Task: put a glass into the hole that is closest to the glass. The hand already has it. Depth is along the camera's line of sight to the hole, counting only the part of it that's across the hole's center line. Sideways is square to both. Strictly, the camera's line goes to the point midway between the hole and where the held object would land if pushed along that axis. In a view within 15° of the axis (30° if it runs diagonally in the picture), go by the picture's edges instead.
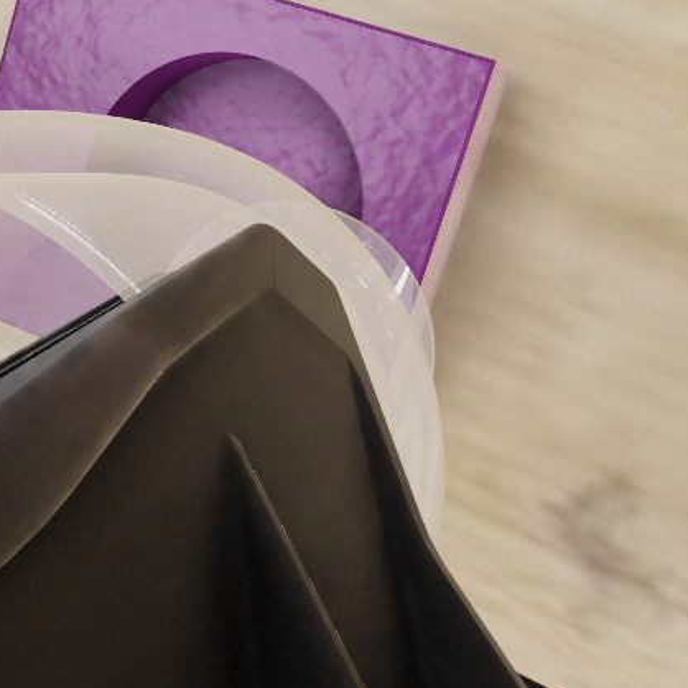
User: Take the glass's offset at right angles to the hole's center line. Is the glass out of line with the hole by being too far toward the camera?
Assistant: Yes
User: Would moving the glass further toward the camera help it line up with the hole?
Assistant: No
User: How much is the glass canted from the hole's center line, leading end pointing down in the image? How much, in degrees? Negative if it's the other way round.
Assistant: +1.0
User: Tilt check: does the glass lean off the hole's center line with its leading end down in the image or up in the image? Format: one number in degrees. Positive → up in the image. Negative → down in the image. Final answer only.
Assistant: -1.0
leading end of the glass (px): [290, 344]
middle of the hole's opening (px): [216, 200]
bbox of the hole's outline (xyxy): [82, 51, 363, 346]
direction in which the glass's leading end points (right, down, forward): [0.34, -0.05, 0.94]
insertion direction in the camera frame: [0.32, -0.06, 0.95]
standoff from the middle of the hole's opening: 1.8 mm
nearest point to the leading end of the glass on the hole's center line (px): [214, 200]
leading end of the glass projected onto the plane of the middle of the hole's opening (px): [292, 343]
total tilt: 1.3°
